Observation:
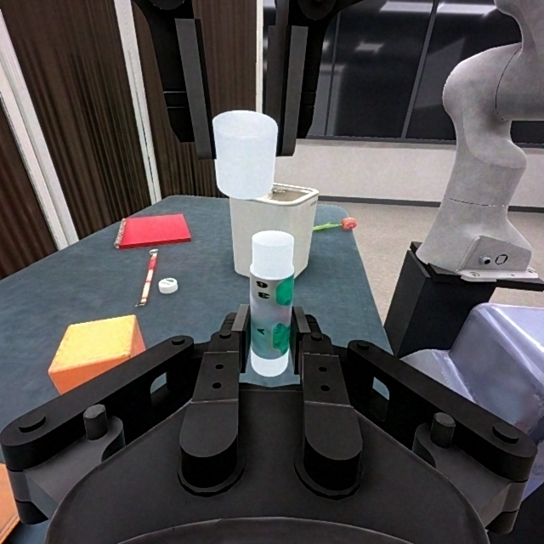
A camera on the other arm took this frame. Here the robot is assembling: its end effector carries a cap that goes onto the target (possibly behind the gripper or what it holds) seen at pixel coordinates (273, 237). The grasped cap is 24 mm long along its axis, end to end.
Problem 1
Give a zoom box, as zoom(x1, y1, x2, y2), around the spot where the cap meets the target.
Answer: zoom(120, 90, 350, 320)
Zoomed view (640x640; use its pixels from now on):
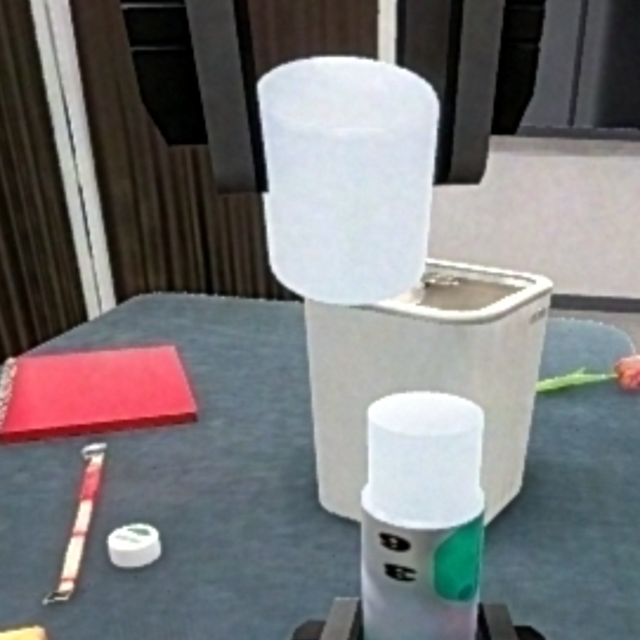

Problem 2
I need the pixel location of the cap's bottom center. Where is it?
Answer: (348, 259)

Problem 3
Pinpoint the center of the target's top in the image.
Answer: (426, 411)

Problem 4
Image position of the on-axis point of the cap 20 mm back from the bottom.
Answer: (347, 122)

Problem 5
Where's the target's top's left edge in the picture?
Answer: (367, 410)

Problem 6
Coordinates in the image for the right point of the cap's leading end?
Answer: (425, 263)

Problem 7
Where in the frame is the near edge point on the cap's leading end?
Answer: (344, 305)

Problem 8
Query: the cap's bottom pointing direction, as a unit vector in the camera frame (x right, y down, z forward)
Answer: [-0.07, 0.63, 0.77]

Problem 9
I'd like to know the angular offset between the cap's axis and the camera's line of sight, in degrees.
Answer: 58°

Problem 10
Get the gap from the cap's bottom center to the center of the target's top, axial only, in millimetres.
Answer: 25.7 mm

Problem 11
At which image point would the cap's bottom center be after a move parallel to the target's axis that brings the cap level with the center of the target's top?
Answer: (351, 417)

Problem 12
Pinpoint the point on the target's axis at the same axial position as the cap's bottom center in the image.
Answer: (431, 257)

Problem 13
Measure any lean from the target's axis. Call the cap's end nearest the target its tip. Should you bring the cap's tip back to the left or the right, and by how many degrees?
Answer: The right, 2°

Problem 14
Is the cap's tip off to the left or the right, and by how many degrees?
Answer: The left, 2°

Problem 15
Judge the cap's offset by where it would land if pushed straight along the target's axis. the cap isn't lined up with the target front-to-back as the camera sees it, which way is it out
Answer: forward, toward the camera

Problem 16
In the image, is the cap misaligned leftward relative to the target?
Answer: Yes

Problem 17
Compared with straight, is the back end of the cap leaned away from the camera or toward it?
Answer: Toward the camera

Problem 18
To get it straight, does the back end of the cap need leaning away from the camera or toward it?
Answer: Away from the camera
